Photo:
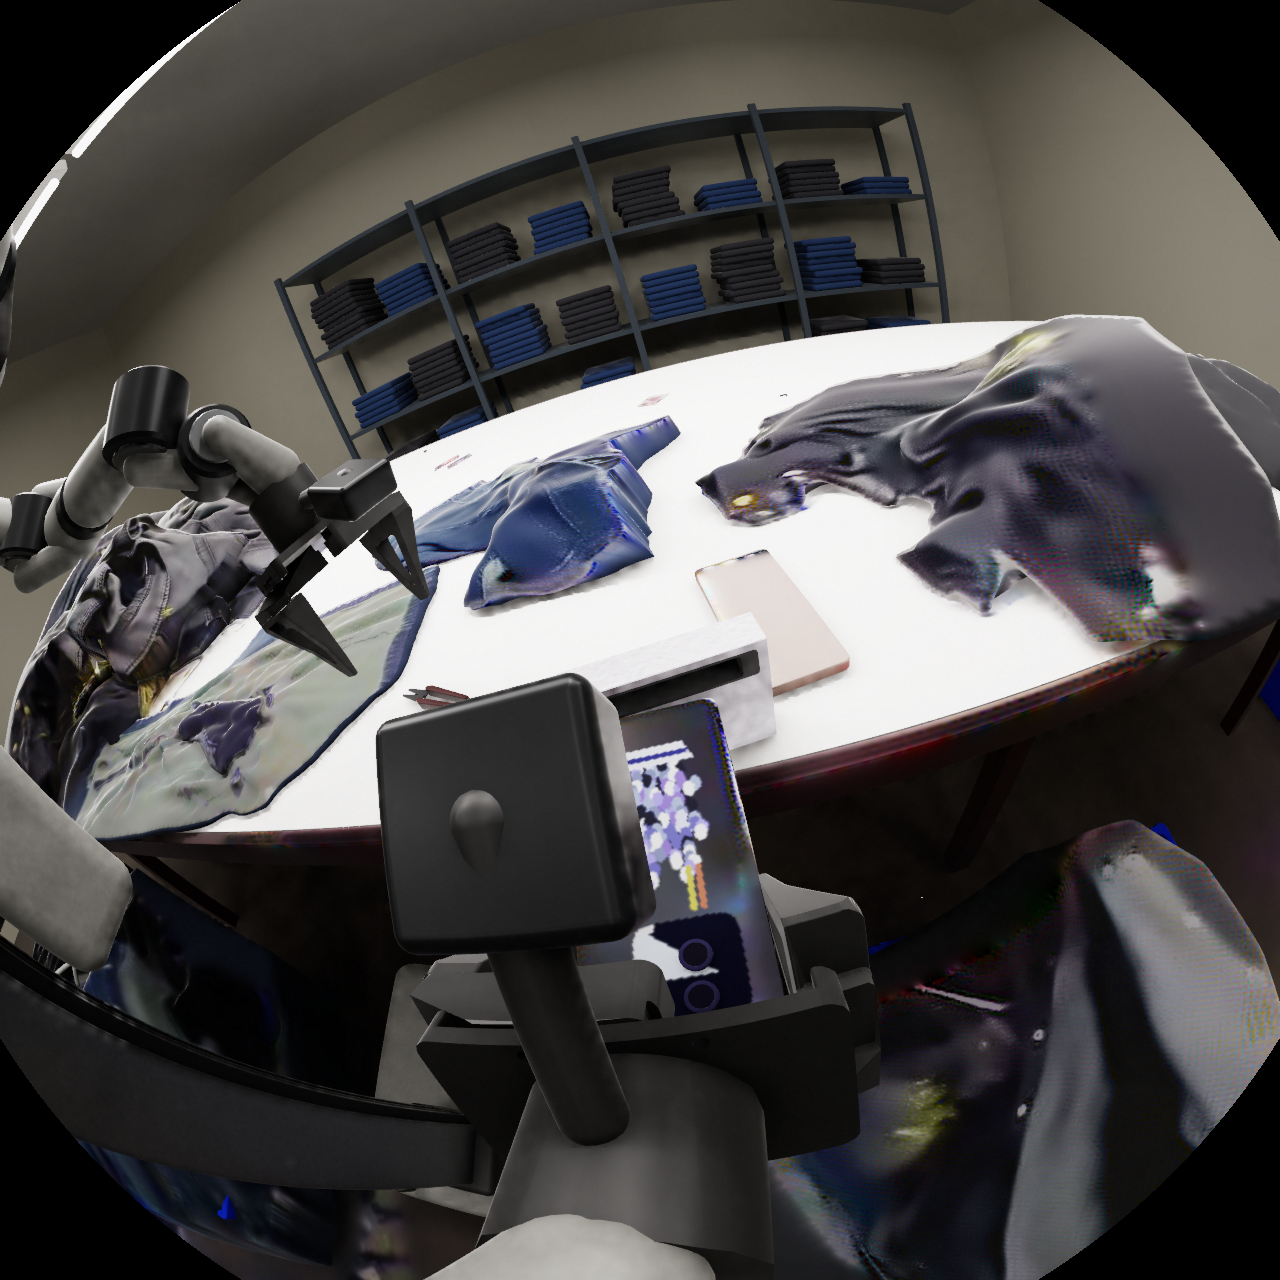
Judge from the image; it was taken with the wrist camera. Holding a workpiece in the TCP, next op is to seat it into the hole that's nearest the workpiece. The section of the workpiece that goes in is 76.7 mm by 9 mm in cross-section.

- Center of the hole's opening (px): [668, 690]
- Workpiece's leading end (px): [644, 717]
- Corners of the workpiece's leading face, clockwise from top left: [576, 726], [710, 695], [713, 706], [581, 736]
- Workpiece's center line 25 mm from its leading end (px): [649, 755]
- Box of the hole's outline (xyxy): [588, 656, 744, 723]
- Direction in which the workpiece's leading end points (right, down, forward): [-0.08, -0.65, 0.76]
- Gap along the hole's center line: 6.3 mm
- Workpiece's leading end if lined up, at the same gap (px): [670, 698]
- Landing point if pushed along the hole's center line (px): [642, 708]

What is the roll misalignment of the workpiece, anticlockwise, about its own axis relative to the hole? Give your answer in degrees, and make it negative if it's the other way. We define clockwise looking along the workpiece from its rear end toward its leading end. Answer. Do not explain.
0

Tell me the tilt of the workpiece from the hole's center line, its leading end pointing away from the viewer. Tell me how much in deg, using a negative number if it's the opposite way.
-2

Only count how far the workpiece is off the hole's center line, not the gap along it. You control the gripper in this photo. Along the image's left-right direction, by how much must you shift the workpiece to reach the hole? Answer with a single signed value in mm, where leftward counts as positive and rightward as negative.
-15.6 mm

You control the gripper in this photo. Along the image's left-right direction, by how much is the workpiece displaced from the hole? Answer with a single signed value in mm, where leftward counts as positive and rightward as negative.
+15.6 mm

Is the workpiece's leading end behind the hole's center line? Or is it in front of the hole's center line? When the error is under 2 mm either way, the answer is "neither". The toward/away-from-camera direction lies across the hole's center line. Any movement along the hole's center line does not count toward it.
Behind

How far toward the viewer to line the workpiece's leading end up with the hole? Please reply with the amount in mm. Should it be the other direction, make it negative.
+7.6

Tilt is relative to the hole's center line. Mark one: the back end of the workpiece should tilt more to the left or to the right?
right

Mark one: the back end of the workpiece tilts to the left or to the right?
left
